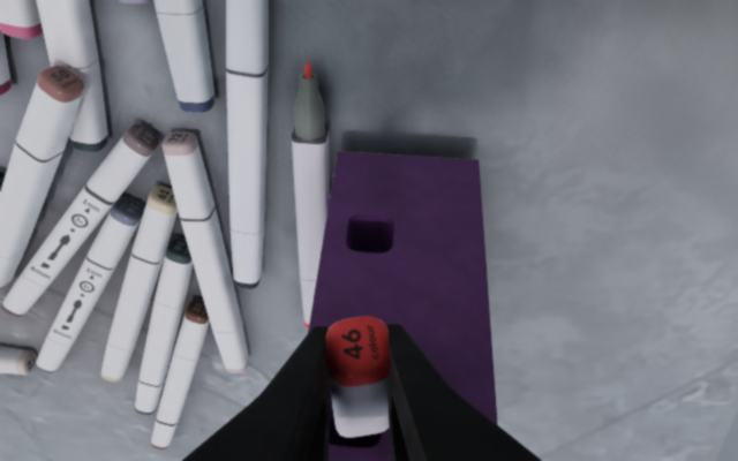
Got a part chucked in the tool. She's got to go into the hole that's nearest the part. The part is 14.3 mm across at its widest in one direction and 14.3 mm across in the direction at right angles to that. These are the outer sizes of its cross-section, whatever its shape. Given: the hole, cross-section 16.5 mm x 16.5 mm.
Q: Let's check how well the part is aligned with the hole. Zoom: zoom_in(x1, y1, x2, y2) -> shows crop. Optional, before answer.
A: zoom_in(230, 251, 440, 461)
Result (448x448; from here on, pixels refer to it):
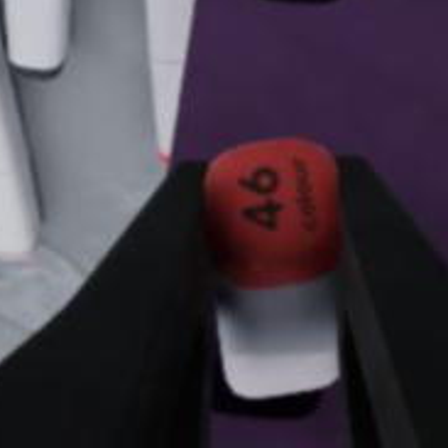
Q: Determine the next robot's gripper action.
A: Roll the part 13.1° clockwise, as seen from its rear end. Move the part 2 mm to the left and 2 mm away from the viewer. Then slide it straight in.
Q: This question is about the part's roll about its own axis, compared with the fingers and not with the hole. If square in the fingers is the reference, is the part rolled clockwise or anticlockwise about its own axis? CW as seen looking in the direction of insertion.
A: Anticlockwise
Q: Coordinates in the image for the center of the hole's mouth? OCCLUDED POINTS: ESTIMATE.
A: [262, 351]
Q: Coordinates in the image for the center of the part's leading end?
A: [279, 332]
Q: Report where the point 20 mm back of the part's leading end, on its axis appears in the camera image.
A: [276, 269]
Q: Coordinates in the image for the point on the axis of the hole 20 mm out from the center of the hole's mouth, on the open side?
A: [260, 294]
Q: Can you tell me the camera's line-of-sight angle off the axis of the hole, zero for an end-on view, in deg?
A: 18.2
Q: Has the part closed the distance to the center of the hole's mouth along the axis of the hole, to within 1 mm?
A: No
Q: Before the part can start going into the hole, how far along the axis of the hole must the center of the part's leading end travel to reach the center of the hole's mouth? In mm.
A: 14 mm
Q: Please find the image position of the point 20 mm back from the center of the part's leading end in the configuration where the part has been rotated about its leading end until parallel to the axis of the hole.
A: [279, 267]
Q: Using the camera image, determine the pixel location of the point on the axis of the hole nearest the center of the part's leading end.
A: [260, 312]
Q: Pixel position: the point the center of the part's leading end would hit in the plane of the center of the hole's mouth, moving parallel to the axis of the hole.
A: [280, 370]
